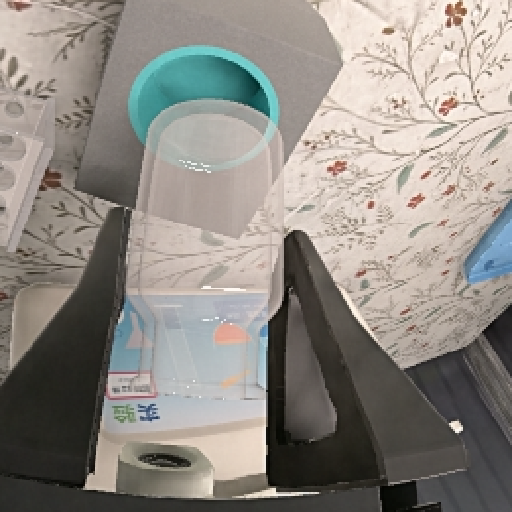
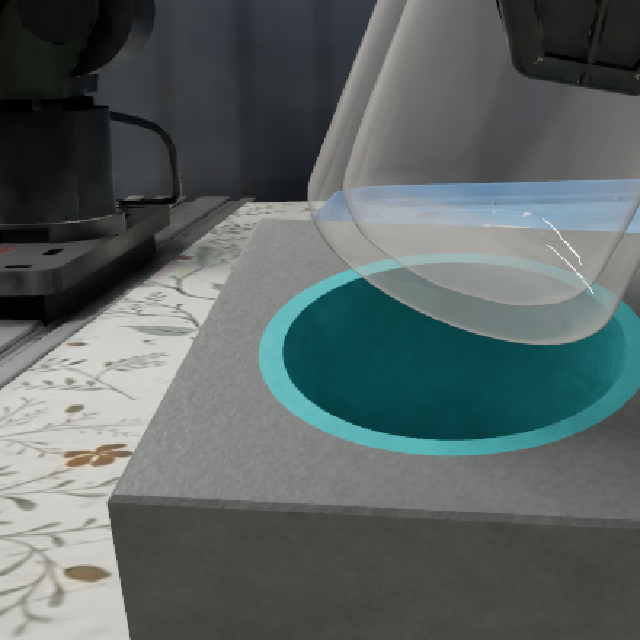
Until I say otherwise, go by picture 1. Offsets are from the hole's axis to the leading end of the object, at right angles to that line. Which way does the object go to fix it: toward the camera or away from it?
Toward the camera, 1 mm.
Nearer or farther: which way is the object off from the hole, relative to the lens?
Farther
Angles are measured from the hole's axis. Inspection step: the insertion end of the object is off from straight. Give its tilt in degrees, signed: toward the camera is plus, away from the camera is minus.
23°
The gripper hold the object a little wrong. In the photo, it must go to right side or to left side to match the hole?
Left side
